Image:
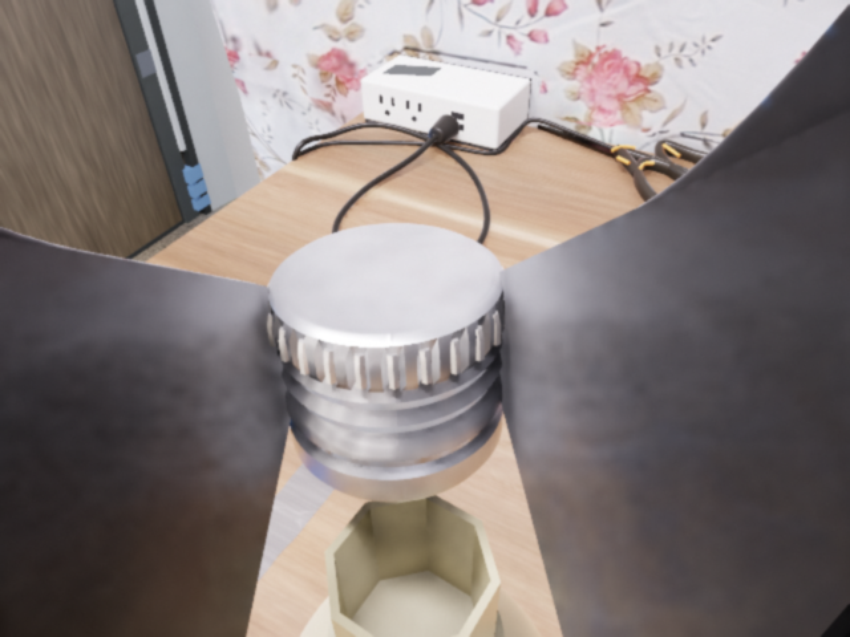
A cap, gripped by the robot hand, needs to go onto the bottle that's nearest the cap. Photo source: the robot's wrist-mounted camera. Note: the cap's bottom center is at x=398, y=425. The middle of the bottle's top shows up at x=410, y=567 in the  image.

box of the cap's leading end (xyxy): [295, 361, 501, 507]
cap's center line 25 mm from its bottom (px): x=387, y=293
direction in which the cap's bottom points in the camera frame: [0.04, 0.83, 0.56]
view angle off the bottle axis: 27.5°
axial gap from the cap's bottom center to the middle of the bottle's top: 14 mm
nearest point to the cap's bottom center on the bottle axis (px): x=407, y=518
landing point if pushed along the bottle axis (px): x=402, y=475
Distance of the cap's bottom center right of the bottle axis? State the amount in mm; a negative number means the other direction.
0
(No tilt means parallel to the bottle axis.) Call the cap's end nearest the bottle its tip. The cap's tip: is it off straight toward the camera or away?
Toward, by 7.4°.
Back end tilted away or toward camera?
away
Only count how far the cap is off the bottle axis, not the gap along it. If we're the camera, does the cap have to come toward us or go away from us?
toward us
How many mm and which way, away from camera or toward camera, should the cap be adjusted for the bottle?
17 mm toward the camera.
